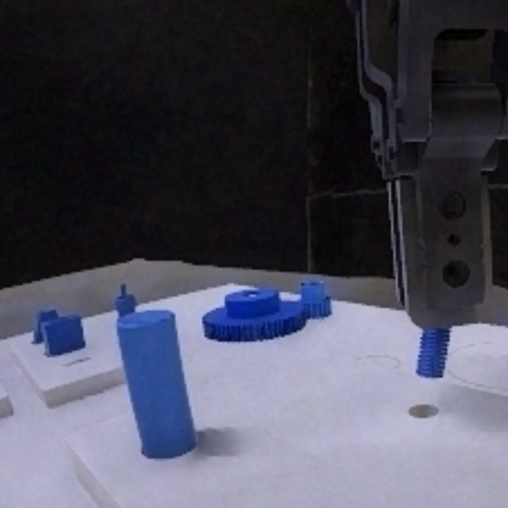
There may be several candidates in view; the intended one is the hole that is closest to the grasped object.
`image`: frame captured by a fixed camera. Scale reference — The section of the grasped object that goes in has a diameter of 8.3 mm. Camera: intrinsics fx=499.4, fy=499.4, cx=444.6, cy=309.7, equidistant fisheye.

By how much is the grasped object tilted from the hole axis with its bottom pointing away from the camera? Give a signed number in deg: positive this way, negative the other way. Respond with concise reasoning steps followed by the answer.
Bottom at [429, 374]
10 mm back along its center line: [435, 340]
If it were straight, that would be at [428, 340]
The difference has a component of 0.9 px away from the camera
At about 1.08 px/mm, that's 0.9 / 1.08 = 0.8 mm
Its upper end leans asin(0.8 / 10) = 5° that way, so its bottom points towards the camera
Answer: -5
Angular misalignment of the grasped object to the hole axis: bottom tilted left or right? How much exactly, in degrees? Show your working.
Bottom at [429, 374]
10 mm back along its center line: [435, 340]
If it were straight, that would be at [428, 340]
The difference has a component of 6.2 px right
At about 3.58 px/mm, that's 6.2 / 3.58 = 1.7 mm
Its upper end leans asin(1.7 / 10) = 10° that way, so its bottom points left
Answer: 10° left
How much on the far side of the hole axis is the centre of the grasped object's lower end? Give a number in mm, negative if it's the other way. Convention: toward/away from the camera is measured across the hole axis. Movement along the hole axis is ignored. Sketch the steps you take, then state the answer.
Bottom at [429, 374], hole at [423, 410]
Gap along the axis ≈ 11.1 mm
Pushed straight in, it lands at [430, 409]
Its miss has a component of 1.0 px away from the camera
Scale that way ≈ 1.47 px/mm
Offset = 1.0 / 1.47 = 0.7 mm
Answer: 0.7
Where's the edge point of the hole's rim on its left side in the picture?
[408, 411]
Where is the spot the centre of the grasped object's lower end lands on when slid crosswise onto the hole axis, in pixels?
[422, 375]
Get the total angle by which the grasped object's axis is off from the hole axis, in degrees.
11
